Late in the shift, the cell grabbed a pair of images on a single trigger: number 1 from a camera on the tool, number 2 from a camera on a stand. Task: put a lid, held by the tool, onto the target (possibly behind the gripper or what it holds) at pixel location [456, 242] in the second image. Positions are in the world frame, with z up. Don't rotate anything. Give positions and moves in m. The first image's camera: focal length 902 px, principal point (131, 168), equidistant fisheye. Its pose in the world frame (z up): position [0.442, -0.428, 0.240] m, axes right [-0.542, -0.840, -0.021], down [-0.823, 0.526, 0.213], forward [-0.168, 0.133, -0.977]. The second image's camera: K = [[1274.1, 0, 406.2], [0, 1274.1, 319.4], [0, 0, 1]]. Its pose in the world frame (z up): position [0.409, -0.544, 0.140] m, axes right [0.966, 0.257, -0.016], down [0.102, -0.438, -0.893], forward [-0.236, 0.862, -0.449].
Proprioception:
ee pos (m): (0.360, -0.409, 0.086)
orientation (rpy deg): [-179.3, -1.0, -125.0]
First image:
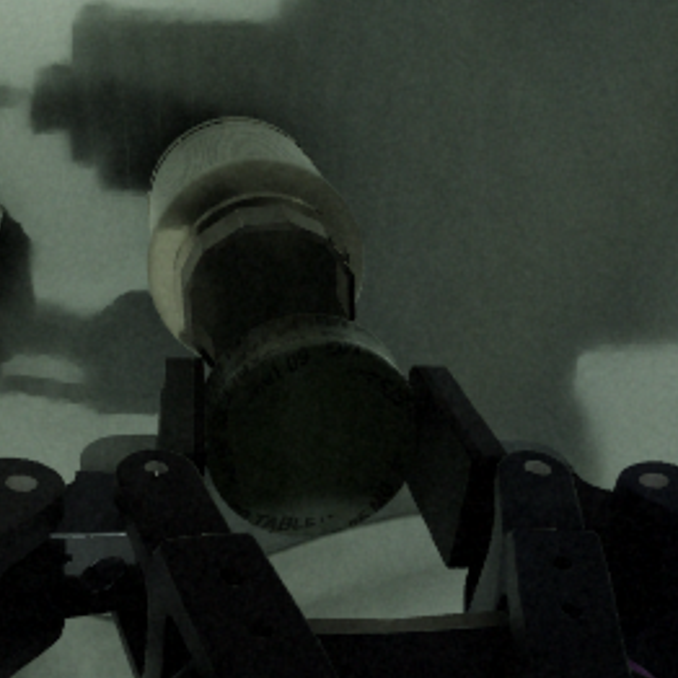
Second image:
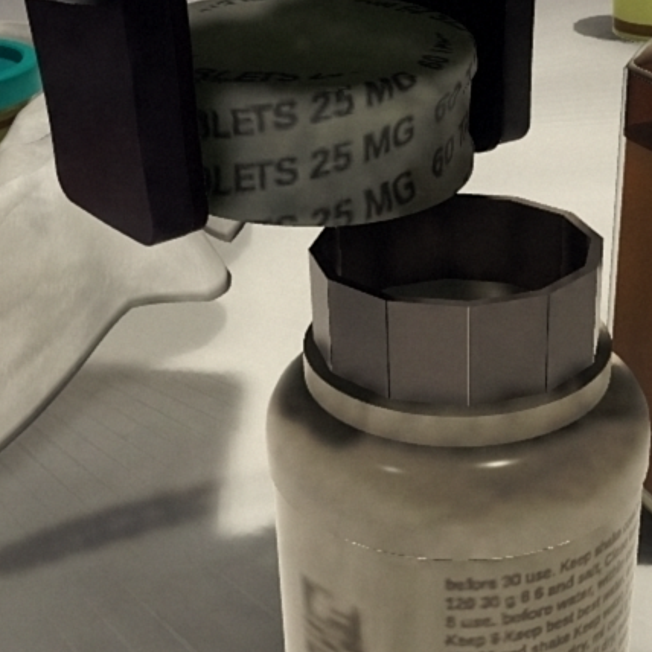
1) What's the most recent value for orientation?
[-179.3, -1.0, -125.0]
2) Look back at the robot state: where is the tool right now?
(0.360, -0.409, 0.086)
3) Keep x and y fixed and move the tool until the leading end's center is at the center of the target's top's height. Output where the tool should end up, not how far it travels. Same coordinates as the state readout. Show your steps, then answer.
Now at (0.360, -0.409, 0.086)
Move by (0.000, 0.000, -0.007)
x: 0.360 + 0.000 = 0.360
y: -0.409 + 0.000 = -0.409
z: 0.086 - 0.007 = 0.079
=> (0.360, -0.409, 0.079)
